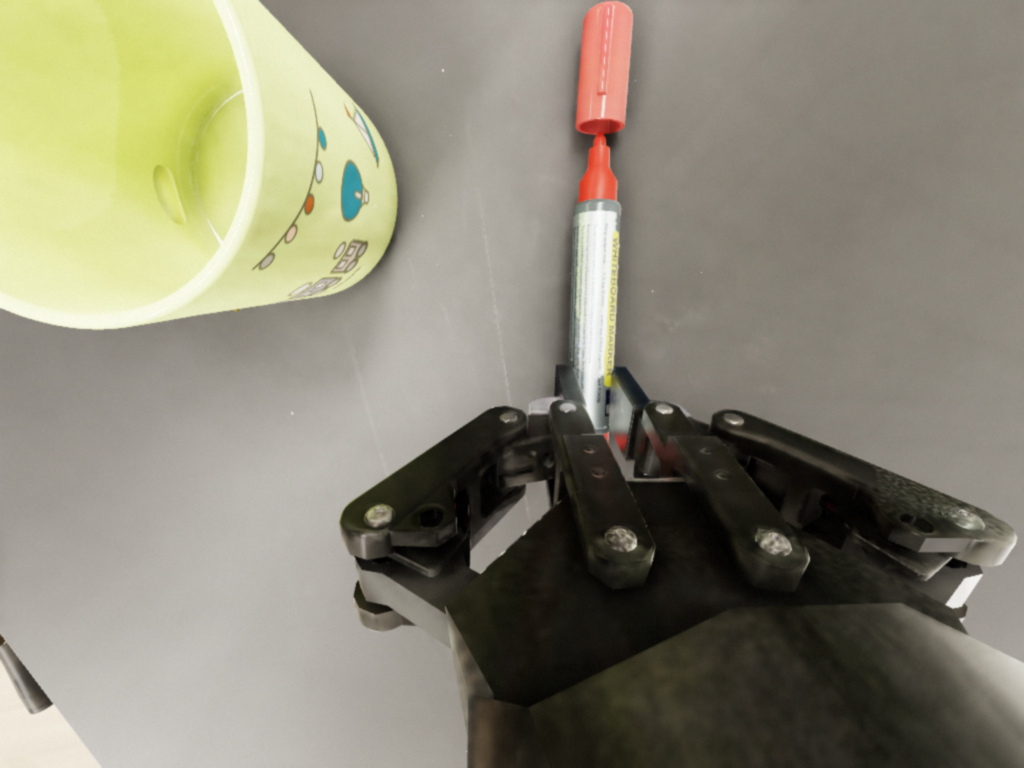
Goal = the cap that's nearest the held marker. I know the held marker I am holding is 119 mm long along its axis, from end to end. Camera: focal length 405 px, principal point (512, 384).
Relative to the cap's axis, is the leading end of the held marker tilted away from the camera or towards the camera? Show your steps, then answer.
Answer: If it were straight, the held marker would be seen about 74° from end-on
It's seen about 66° from end-on
Its tail end leans 74 - 66 = 8° towards the camera, so its leading end points away from the camera
Answer: Away

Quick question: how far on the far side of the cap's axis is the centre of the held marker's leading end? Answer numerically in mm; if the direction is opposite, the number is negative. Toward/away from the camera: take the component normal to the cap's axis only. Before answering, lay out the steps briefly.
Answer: Leading end at (600, 131), cap at (599, 127)
Gap along the axis ≈ 1.5 mm
Pushed straight in, it lands at (600, 126)
Its miss has a component of 0.4 px towards the camera
Scale that way ≈ 0.91 px/mm
Offset = 0.4 / 0.91 = 0.4 mm
Answer: -0.4

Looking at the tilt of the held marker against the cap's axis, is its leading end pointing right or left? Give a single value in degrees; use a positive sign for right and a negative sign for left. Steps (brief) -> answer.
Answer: Leading end at (600, 131)
50 mm back along its center line: (594, 269)
If it were straight, that would be at (589, 270)
The difference has a component of 5.0 px right
At about 2.55 px/mm, that's 5.0 / 2.55 = 2.0 mm
Its tail end leans asin(2.0 / 50) = 2° that way, so its leading end points left
Answer: -2
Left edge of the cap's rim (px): (579, 127)
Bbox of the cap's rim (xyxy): [579, 120, 620, 133]
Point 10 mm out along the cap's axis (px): (597, 157)
